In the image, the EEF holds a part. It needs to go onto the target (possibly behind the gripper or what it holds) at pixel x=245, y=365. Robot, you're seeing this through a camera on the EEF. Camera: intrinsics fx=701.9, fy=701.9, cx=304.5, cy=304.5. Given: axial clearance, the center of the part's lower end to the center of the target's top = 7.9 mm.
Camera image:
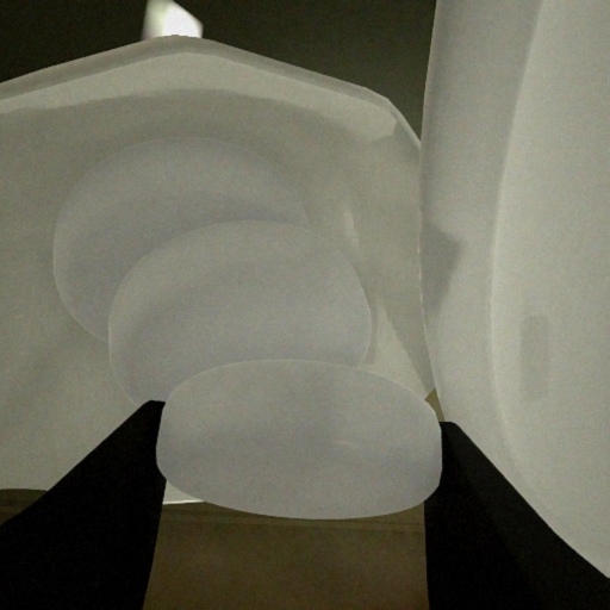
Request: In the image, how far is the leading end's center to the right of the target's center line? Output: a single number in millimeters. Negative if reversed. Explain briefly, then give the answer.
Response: Leading end at (302, 410), target at (245, 365)
Gap along the axis ≈ 7.9 mm
Pushed straight on, it lands at (293, 372)
Its miss has a component of 44.9 px to the right
Scale that way ≈ 6.01 px/mm
Offset = 44.9 / 6.01 = 7.5 mm
=> 7.5

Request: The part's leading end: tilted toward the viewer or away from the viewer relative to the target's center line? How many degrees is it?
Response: 12 degrees toward

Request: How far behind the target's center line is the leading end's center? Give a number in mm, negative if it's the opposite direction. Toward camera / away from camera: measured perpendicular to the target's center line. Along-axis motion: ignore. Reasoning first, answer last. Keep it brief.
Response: Leading end at (302, 410), target at (245, 365)
Gap along the axis ≈ 7.9 mm
Pushed straight on, it lands at (293, 372)
Its miss has a component of 16.7 px away from the viewer
Scale that way ≈ 3.67 px/mm
Offset = 16.7 / 3.67 = 4.6 mm
=> 4.6

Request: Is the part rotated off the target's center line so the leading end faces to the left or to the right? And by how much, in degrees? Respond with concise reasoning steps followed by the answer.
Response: Leading end at (302, 410)
10 mm back along its center line: (297, 471)
If it were straight, that would be at (314, 464)
The difference has a component of 17.5 px to the left
At about 6.51 px/mm, that's 17.5 / 6.51 = 2.7 mm
Its rear end leans asin(2.7 / 10) = 16° that way, so its leading end points to the right
=> 16 degrees right
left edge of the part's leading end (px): (172, 405)
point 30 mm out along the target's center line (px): (276, 537)
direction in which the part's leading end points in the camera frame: [0.06, -0.87, 0.50]
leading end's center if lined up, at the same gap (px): (252, 404)
